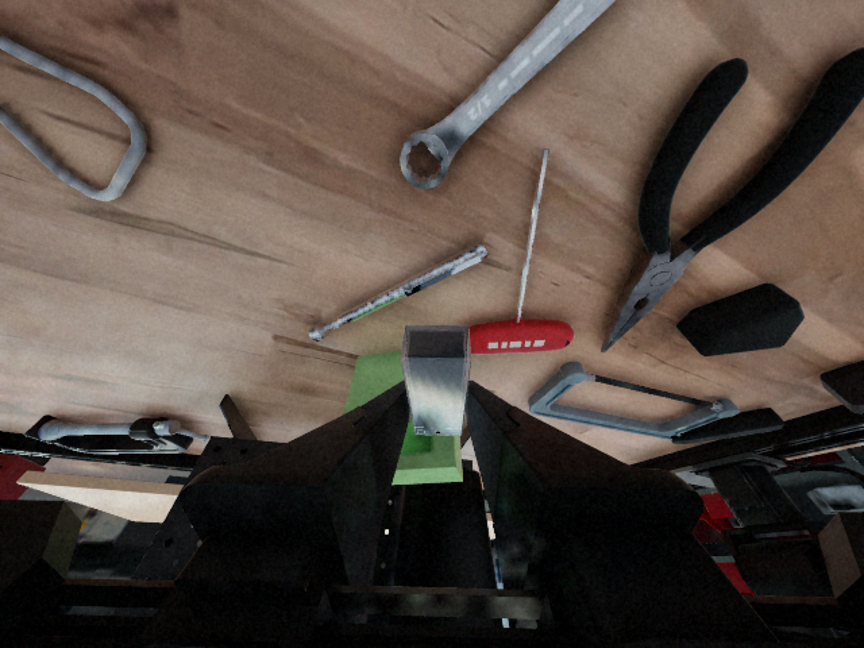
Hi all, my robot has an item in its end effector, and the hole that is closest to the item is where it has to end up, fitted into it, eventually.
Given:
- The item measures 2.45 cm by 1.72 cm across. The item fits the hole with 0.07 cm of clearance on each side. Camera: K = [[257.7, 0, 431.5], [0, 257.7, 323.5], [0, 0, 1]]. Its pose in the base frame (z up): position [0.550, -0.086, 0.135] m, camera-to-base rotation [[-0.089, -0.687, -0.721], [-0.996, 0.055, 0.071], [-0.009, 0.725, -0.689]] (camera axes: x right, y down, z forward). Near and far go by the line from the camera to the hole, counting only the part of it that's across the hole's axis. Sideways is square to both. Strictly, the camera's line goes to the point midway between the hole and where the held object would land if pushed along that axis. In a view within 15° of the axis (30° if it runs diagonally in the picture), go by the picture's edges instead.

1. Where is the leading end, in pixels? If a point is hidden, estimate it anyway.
[438, 419]

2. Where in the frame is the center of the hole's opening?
[411, 437]

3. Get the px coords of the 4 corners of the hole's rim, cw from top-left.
[392, 423], [432, 420], [432, 452], [389, 455]

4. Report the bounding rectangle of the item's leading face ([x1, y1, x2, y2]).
[414, 404, 462, 436]

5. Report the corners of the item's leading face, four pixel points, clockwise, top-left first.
[416, 404], [460, 405], [462, 436], [414, 435]

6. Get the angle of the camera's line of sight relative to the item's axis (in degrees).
25°

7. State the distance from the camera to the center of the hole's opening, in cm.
17.0 cm

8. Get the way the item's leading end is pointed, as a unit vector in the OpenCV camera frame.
[0.03, 0.71, 0.71]

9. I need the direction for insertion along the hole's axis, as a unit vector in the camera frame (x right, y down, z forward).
[0.21, 0.68, 0.71]

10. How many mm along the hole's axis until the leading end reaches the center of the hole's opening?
20.9 mm

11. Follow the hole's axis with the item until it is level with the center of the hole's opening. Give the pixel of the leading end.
[445, 434]

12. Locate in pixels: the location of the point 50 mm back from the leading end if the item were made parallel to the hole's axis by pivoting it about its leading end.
[414, 367]

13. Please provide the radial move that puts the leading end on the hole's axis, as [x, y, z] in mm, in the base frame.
[-2.5, 20.5, 0.3]

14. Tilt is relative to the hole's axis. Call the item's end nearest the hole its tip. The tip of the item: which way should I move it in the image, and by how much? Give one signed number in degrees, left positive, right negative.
-10°

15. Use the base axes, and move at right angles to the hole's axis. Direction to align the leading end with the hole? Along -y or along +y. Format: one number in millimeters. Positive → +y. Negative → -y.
20.5

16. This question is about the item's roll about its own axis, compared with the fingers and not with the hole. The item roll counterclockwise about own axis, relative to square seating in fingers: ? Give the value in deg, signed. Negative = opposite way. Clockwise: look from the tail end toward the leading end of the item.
-1

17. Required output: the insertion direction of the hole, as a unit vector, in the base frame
[-0.99, -0.12, 0.00]

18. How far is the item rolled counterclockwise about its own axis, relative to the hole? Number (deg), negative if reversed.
-2

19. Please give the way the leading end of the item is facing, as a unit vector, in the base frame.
[-1.00, 0.06, 0.03]
